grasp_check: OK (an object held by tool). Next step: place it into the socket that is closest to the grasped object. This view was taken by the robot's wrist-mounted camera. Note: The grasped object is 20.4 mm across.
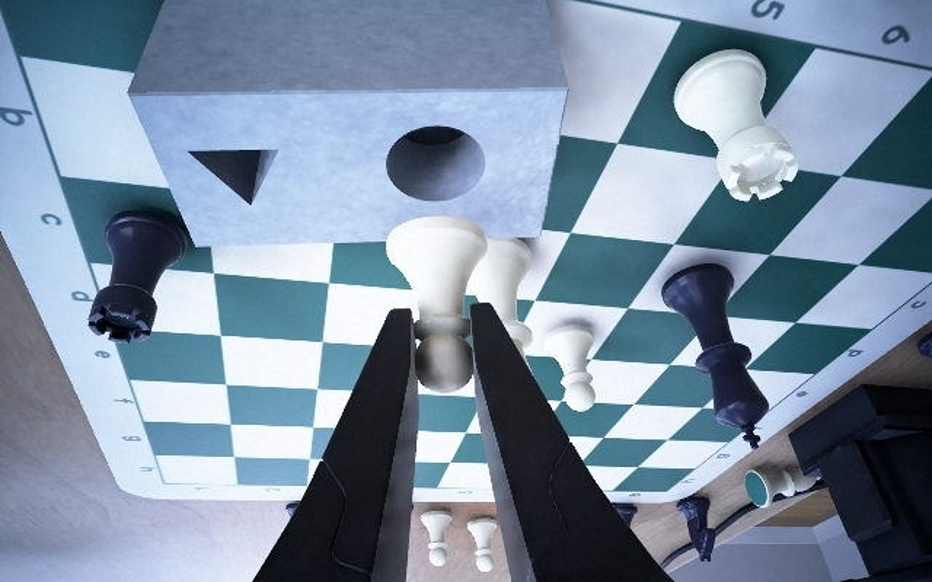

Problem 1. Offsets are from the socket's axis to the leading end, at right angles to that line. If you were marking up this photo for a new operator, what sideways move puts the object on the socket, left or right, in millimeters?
Right, 0.7 mm
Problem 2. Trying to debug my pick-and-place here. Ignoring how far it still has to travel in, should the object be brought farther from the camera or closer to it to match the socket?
Closer
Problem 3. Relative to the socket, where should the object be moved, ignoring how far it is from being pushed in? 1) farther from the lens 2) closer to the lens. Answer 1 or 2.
2
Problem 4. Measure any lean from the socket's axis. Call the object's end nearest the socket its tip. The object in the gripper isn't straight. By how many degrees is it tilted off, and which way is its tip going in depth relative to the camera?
14°, tip toward the camera
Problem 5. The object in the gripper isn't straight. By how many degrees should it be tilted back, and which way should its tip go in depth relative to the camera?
14°, tip away from the camera
